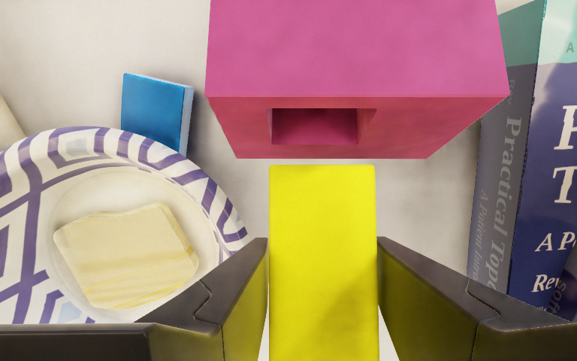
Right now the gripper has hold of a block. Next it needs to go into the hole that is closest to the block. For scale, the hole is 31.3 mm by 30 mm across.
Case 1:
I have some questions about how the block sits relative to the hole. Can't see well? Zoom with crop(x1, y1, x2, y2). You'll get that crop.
crop(130, 0, 480, 350)
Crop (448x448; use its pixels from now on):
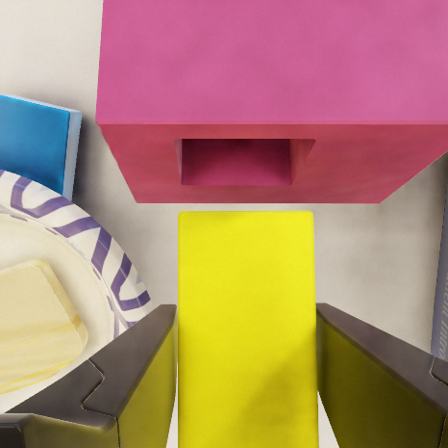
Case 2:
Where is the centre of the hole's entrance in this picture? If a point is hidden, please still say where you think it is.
(240, 165)
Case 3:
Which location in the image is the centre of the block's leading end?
(241, 216)
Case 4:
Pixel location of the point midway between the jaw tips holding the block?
(234, 324)
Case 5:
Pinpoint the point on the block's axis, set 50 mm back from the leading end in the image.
(243, 424)
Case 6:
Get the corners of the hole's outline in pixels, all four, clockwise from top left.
(173, 138), (317, 138), (291, 185), (180, 185)
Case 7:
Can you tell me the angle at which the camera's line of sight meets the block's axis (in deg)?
84°
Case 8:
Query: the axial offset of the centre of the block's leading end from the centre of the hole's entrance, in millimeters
12.8 mm
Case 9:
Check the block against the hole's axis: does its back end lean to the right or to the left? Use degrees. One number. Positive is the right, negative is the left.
-1
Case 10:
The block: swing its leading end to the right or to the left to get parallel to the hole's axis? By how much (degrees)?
Left, 1°
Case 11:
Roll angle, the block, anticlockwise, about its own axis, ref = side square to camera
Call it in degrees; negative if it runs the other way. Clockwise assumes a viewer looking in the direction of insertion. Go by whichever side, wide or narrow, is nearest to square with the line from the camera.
-4
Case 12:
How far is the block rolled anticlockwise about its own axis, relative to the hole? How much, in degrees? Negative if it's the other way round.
1
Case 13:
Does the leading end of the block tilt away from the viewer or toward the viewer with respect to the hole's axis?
Toward
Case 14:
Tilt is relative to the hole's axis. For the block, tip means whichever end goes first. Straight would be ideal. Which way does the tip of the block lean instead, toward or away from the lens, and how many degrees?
Toward the lens, 10°
